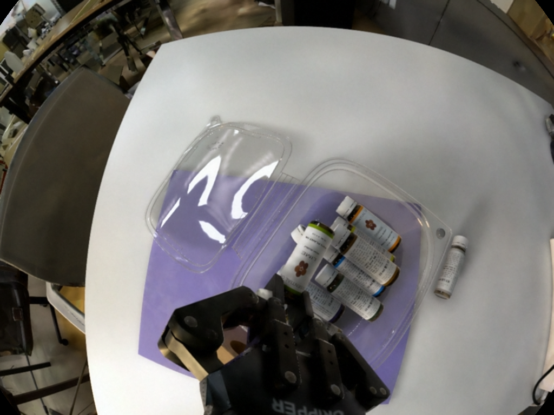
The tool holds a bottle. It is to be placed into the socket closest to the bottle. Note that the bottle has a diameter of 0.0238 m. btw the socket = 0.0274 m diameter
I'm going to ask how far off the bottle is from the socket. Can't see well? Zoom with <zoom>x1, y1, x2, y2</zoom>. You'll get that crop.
<zoom>180, 180, 390, 390</zoom>
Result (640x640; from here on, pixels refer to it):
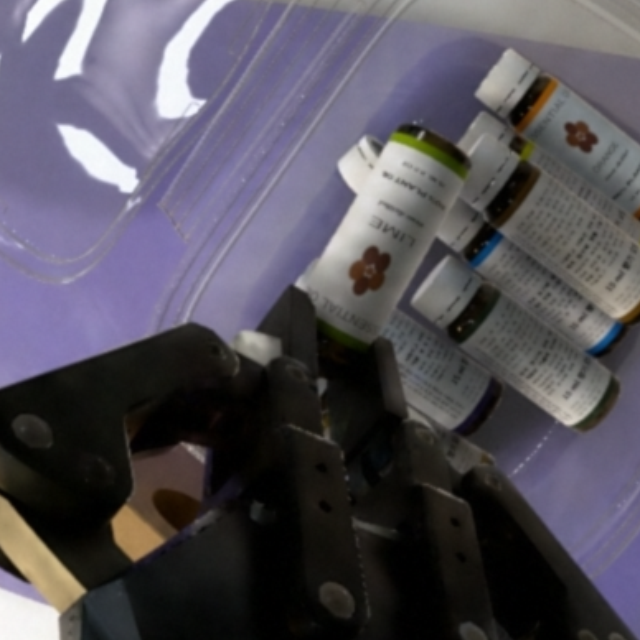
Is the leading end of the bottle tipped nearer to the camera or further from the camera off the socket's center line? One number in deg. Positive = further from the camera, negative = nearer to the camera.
1
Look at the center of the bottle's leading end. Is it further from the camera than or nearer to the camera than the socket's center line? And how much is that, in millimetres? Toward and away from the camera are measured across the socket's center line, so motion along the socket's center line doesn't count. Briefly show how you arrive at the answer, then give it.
Leading end at [307, 365], socket at [195, 519]
Gap along the axis ≈ 54.3 mm
Pushed straight in, it lands at [202, 519]
Its miss has a component of 3.5 px further from the camera
Scale that way ≈ 1.36 px/mm
Offset = 3.5 / 1.36 = 2.6 mm
=> Further, 2.6 mm
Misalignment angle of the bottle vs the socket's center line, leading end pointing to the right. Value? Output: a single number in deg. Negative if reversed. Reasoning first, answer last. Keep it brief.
Leading end at [307, 365]
50 mm back along its center line: [402, 206]
If it were straight, that would be at [406, 208]
The difference has a component of 5.0 px to the left
At about 3.68 px/mm, that's 5.0 / 3.68 = 1.4 mm
Its tail end leans asin(1.4 / 50) = 2° that way, so its leading end points to the right
=> 2
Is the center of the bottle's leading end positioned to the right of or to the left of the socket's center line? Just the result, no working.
Right
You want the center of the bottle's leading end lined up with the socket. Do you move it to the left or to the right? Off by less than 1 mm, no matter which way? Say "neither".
Left
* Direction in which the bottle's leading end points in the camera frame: [-0.51, 0.84, -0.18]
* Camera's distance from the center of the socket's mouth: 20.2 cm
